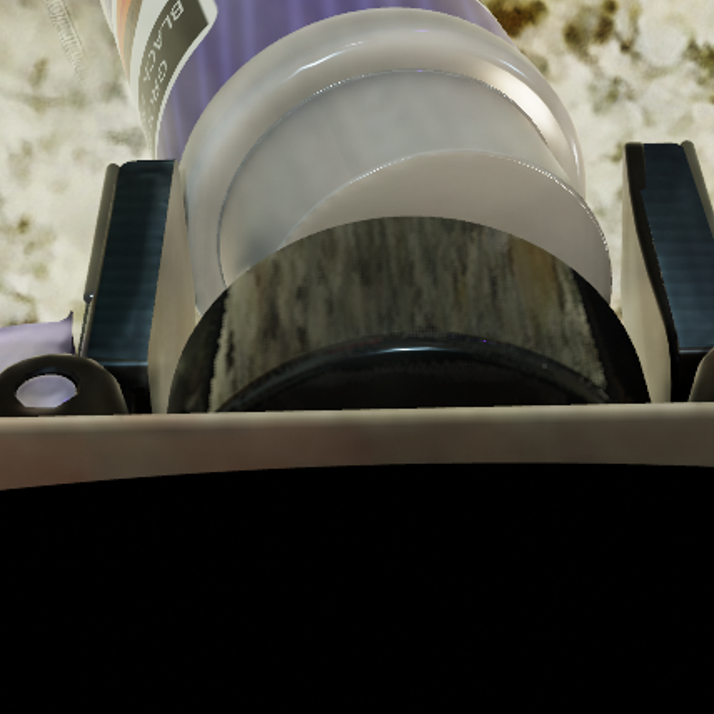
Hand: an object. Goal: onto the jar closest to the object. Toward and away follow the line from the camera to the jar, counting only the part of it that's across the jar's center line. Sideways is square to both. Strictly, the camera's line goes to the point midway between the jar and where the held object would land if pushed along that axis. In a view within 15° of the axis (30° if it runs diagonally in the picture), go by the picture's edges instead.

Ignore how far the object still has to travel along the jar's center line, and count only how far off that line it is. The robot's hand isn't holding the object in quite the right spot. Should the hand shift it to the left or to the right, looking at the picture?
It should shift it to the right.
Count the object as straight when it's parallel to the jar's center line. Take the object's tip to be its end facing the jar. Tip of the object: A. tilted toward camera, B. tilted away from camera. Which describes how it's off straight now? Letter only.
B
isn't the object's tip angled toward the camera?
no
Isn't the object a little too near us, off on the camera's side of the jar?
Yes
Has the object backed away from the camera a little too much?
No
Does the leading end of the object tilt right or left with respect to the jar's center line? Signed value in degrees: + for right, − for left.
11
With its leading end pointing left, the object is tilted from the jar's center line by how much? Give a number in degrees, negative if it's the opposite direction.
-11
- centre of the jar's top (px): (435, 316)
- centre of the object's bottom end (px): (407, 429)
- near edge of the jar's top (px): (368, 170)
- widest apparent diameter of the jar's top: 376 px
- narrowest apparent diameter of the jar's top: 299 px
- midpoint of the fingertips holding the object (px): (399, 220)
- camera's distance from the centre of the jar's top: 19.6 cm
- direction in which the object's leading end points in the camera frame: [0.00, -0.41, 0.91]
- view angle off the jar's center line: 37 deg
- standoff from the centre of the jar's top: 19.4 mm
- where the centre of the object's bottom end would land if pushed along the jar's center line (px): (358, 316)
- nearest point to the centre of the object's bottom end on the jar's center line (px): (491, 427)
